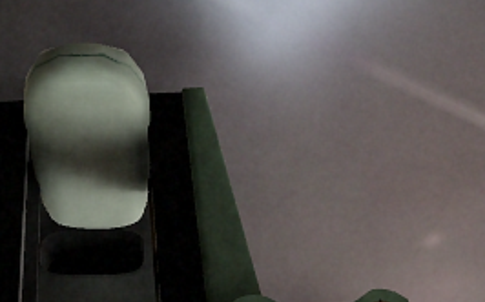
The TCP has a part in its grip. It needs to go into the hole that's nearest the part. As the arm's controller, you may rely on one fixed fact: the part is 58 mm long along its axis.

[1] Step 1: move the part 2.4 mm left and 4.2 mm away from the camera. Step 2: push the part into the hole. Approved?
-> No. That move goes the wrong way. Swing the part's rear end 4 degrees away from the camera, pivoting on its leading end. Shift the part 2.4 mm left and 4.2 mm towards the camera. Then push it straight in.
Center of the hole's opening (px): x=92, y=251
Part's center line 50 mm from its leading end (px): x=84, y=85
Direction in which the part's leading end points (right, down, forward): [0.01, 0.51, 0.86]
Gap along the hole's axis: 6.6 mm
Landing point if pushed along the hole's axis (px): x=99, y=236
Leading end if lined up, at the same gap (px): x=90, y=237
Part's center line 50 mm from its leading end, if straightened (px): x=81, y=71
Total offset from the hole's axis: 4.8 mm
